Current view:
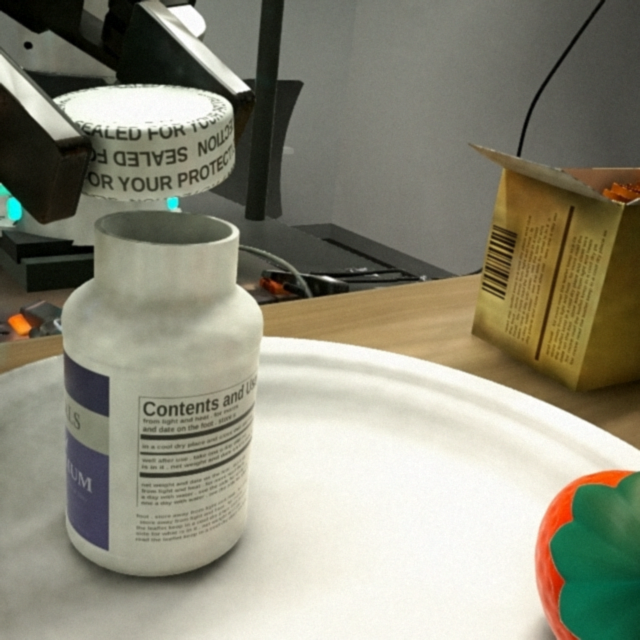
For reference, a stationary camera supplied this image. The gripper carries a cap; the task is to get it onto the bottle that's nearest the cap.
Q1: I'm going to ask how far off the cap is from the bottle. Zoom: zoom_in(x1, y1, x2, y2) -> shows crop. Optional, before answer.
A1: zoom_in(20, 40, 310, 330)
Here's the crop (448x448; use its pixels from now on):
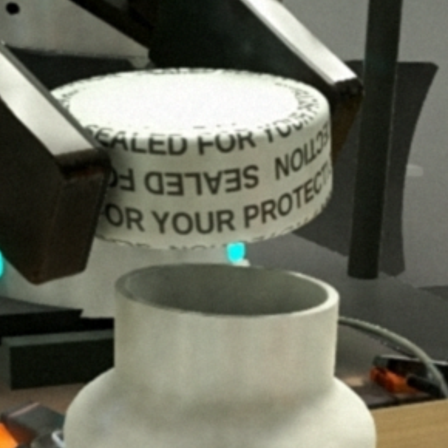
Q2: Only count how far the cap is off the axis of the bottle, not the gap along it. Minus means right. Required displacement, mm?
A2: -5.2 mm
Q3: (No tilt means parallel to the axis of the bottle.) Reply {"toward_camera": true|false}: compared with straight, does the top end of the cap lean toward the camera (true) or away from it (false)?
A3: {"toward_camera": true}
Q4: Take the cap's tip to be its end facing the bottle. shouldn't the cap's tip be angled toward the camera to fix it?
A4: yes
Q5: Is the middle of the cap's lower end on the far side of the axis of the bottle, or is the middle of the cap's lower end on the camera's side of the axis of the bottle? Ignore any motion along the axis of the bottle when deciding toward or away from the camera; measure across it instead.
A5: far side
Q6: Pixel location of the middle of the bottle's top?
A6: (228, 287)
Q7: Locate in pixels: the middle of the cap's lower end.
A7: (194, 205)
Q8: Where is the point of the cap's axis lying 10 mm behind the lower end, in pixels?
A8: (188, 136)
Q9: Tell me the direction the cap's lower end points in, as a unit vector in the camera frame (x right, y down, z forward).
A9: [-0.03, 0.87, 0.50]
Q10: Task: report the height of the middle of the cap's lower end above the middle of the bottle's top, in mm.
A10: 11.0
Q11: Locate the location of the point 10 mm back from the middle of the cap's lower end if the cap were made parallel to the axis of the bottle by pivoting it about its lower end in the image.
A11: (195, 134)
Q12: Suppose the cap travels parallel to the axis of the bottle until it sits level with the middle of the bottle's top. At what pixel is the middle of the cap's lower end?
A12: (192, 279)
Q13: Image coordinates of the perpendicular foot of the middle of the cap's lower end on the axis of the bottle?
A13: (231, 212)
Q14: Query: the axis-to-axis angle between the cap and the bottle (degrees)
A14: 10
